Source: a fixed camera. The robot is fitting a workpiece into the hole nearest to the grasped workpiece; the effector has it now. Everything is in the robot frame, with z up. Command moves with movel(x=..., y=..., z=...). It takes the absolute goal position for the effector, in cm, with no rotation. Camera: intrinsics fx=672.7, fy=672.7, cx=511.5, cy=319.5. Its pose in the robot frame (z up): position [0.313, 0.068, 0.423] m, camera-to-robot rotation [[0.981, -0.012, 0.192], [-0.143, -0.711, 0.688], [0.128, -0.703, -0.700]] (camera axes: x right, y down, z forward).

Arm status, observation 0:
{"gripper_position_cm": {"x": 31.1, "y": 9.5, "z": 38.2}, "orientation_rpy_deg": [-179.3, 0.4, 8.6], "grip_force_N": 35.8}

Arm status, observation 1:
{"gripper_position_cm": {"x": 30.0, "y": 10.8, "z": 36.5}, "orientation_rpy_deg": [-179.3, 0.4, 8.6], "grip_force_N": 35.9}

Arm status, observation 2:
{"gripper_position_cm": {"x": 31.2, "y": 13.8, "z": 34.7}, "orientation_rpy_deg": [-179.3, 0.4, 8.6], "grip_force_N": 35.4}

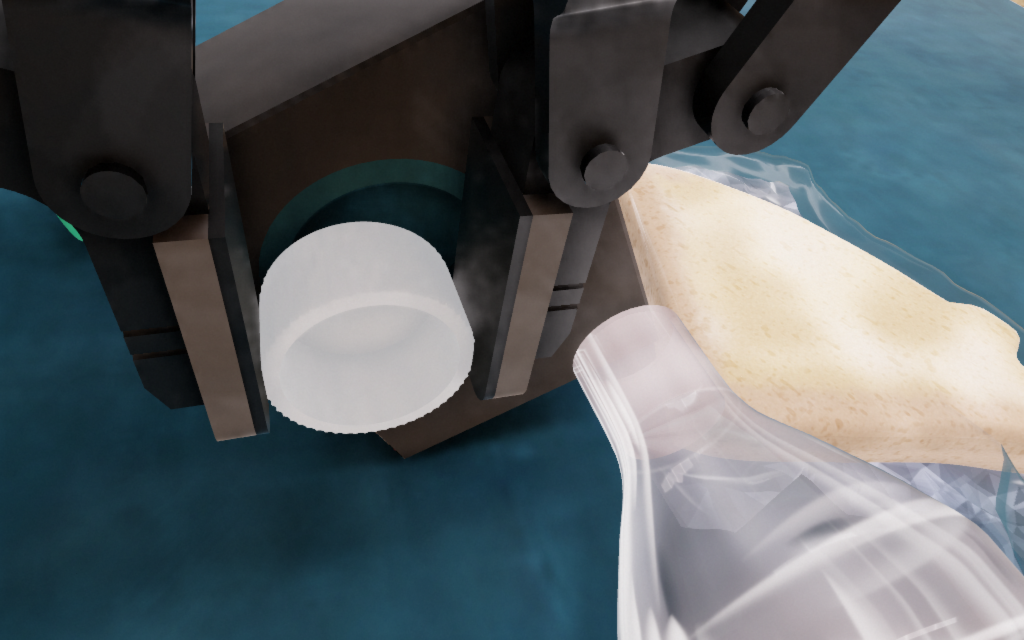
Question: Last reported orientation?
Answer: [-179.3, 0.4, 8.6]
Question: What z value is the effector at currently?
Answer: 34.7
